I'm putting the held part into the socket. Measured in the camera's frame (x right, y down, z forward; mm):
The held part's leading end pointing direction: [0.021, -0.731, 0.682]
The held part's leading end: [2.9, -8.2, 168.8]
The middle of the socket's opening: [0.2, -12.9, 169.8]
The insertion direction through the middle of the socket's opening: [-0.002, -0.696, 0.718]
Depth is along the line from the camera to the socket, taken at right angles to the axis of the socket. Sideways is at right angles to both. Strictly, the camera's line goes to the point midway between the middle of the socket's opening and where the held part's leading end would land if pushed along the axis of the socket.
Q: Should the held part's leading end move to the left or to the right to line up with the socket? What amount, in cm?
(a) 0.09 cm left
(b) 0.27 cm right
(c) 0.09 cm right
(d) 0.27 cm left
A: d
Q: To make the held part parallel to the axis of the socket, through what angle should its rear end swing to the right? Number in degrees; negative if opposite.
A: 1
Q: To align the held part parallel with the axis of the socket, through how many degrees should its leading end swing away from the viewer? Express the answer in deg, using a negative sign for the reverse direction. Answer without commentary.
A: 3
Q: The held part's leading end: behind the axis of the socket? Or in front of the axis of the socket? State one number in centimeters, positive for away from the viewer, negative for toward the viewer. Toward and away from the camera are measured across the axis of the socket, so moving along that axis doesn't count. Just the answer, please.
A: 0.27
